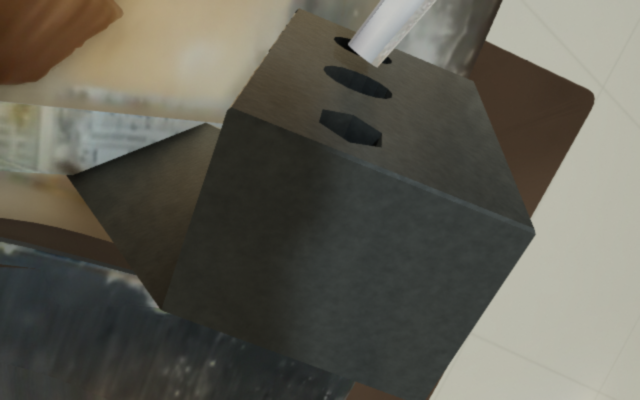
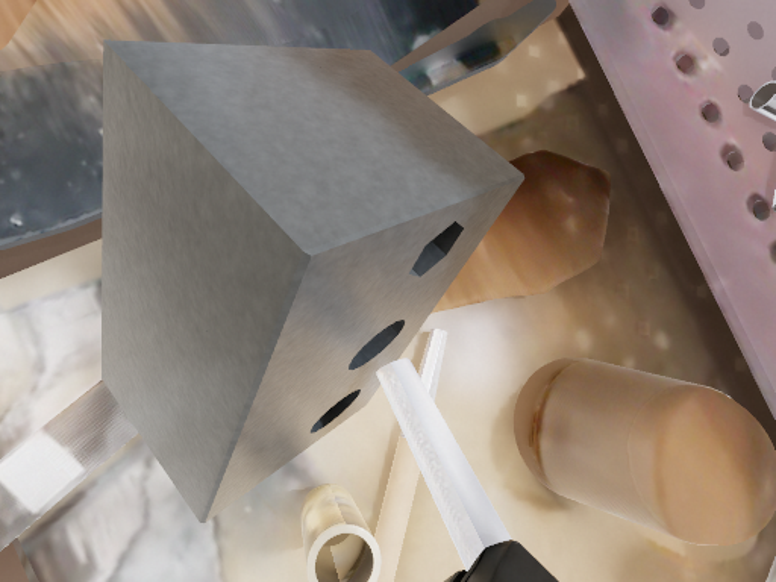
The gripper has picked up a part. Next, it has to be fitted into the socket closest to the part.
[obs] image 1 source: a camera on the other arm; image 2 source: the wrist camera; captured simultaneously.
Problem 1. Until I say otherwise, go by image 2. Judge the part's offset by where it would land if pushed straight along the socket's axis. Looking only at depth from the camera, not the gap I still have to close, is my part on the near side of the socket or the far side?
It's on the far side.

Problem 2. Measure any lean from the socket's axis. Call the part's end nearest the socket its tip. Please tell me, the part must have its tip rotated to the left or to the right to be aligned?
To the left.

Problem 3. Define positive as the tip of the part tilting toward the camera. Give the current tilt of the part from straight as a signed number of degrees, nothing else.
-8
